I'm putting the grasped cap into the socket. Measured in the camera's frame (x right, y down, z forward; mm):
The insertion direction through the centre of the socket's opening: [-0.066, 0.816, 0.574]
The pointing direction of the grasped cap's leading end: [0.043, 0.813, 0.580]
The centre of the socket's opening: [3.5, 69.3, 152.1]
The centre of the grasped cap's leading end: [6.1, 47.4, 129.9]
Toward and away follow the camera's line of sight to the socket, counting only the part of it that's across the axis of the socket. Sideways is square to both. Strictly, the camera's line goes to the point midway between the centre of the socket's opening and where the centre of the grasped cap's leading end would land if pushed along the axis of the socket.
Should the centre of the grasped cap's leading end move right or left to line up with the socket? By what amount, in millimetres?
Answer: Left, 1.5 mm

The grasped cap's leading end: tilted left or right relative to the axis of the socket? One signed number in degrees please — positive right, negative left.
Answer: 6

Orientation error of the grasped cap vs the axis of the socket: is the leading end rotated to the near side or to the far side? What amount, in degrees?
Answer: Far side, 1°

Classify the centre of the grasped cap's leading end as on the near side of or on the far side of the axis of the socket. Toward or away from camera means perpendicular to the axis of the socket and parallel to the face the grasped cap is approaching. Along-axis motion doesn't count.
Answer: Near side
